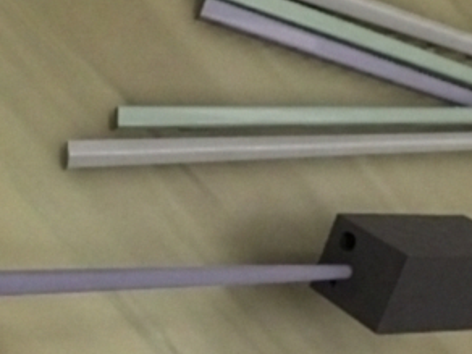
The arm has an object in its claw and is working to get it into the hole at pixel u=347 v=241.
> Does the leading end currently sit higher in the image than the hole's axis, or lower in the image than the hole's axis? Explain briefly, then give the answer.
Leading end at [347, 271], hole at [347, 241]
Gap along the axis ≈ 0.2 mm
Pushed straight in, it lands at [347, 271]
Its miss has a component of 29.6 px toward the bottom of the picture
Scale that way ≈ 3.42 px/mm
Offset = 29.6 / 3.42 = 8.7 mm
So: Lower
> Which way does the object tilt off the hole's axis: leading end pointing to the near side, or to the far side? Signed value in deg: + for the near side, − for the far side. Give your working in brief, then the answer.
If it were straight, the object would be seen about 44° from end-on
It's seen about 41° from end-on
Its rear end leans 44 - 41 = 3° to the near side, so its leading end points to the far side
So: -3
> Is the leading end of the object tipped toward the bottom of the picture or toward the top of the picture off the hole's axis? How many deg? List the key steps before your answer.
Leading end at [347, 271]
50 mm back along its center line: [216, 275]
If it were straight, that would be at [209, 273]
The difference has a component of 2.0 px toward the bottom of the picture
At about 3.68 px/mm, that's 2.0 / 3.68 = 0.5 mm
Its rear end leans asin(0.5 / 50) = 1° that way, so its leading end points toward the top of the picture
So: 1 degree up
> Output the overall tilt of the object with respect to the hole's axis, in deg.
3
